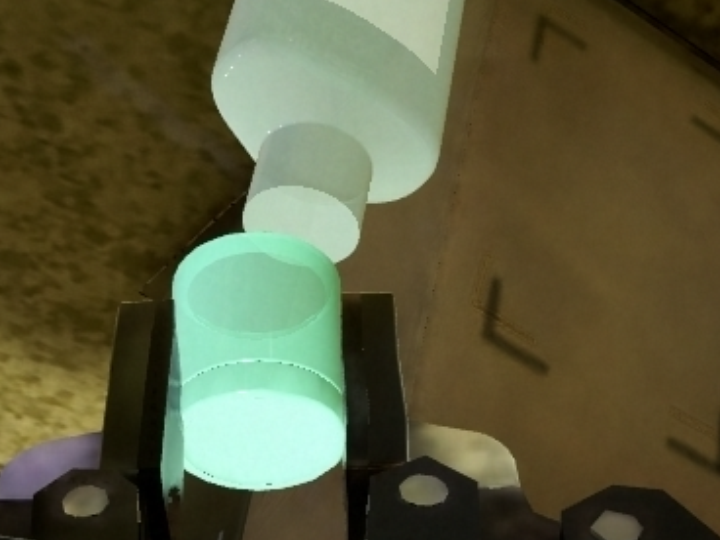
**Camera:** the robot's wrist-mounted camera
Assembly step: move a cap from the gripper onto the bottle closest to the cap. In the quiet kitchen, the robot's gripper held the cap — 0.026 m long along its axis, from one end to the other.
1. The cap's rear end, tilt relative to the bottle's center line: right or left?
Right
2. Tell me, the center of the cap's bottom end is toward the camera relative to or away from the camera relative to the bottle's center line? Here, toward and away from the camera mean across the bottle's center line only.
Toward
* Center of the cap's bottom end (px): (256, 285)
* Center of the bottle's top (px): (300, 227)
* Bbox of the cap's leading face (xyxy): [173, 230, 340, 335]
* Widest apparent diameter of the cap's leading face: 167 px
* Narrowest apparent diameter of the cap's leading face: 105 px
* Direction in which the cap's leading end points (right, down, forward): [0.02, -0.80, 0.60]
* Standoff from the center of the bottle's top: 20.7 mm
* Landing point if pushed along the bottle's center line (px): (284, 175)
